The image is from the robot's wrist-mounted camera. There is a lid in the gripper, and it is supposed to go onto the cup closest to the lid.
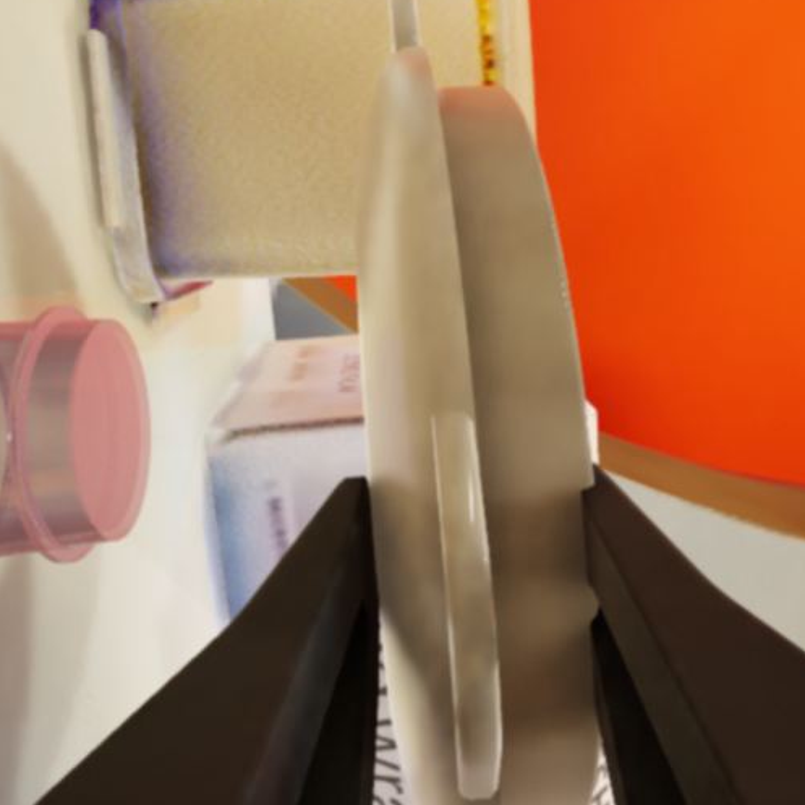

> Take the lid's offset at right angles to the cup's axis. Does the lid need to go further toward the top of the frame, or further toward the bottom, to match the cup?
Further toward the top
